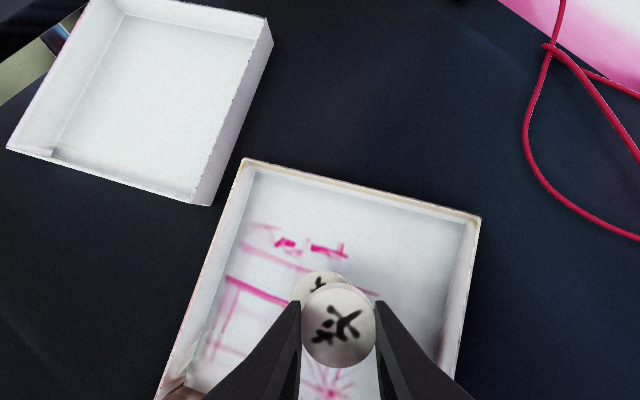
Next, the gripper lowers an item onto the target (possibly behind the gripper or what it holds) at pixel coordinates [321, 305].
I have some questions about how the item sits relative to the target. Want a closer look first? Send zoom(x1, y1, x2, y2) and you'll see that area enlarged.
zoom(240, 220, 420, 400)
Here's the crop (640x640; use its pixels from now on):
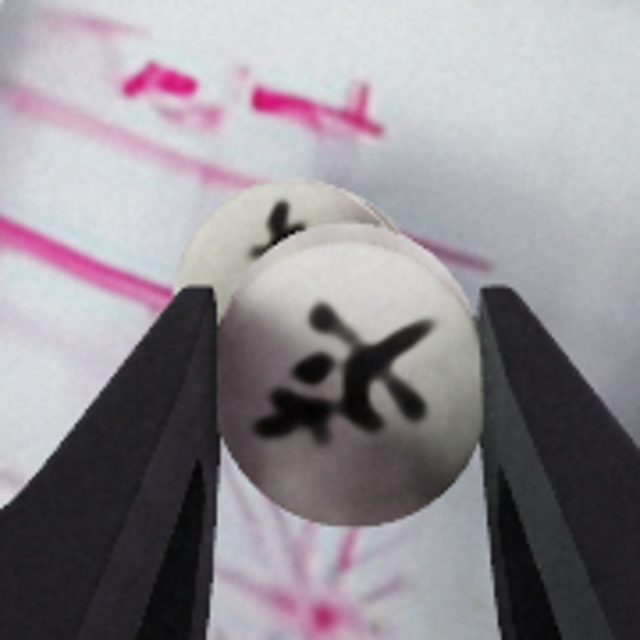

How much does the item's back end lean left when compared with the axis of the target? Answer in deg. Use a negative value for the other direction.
-2

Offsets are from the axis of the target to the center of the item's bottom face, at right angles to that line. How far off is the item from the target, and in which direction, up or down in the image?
4.3 mm down

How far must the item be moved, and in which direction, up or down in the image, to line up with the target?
4.3 mm up

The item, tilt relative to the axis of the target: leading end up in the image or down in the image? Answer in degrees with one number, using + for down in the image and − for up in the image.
-10

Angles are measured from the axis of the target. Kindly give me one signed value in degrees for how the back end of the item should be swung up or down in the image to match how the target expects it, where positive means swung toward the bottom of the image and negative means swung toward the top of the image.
-10°
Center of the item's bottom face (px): [349, 351]
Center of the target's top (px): [289, 302]
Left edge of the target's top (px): [169, 302]
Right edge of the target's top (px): [411, 303]
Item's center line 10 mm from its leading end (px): [348, 383]
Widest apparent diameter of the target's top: 254 px
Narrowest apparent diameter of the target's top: 238 px
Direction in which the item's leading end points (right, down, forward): [0.06, 0.08, 0.99]

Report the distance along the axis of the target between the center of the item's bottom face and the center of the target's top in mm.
Hard to tell from nearly end-on: about 3 to 17 mm. A look from the side would settle it.
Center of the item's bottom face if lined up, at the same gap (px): [284, 306]
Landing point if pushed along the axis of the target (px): [351, 345]
